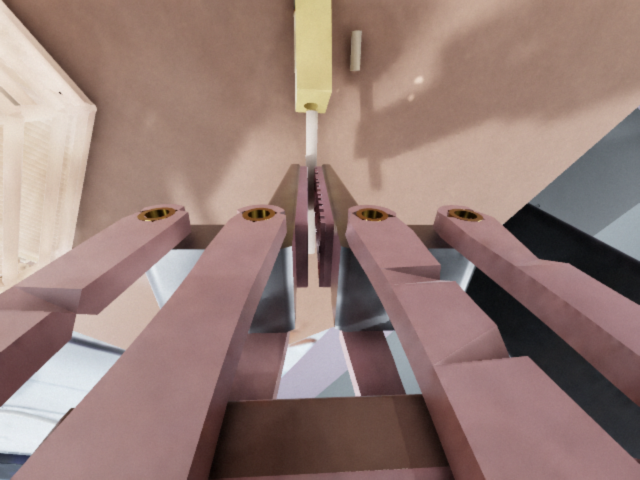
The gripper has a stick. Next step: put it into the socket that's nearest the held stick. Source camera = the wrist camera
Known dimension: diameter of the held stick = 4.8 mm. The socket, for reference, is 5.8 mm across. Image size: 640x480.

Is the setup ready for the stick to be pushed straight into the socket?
No. Swing the stick's rear end 13° to the near side, pivoting on its leading end. Move the stick 2.8 mm to the near side. Then push it straight in.
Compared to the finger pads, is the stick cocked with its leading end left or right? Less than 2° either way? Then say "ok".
ok
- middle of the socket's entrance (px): (311, 106)
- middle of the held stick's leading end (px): (311, 111)
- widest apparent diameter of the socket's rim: 14 px
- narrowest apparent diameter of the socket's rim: 7 px
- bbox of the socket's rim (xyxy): [303, 102, 318, 109]
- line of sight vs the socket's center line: 65°
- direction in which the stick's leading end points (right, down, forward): [0.02, -0.96, -0.29]
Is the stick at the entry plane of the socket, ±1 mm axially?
yes
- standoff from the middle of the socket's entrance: 0.9 mm
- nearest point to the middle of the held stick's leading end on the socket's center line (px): (311, 108)
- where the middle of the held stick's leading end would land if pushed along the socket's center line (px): (311, 109)
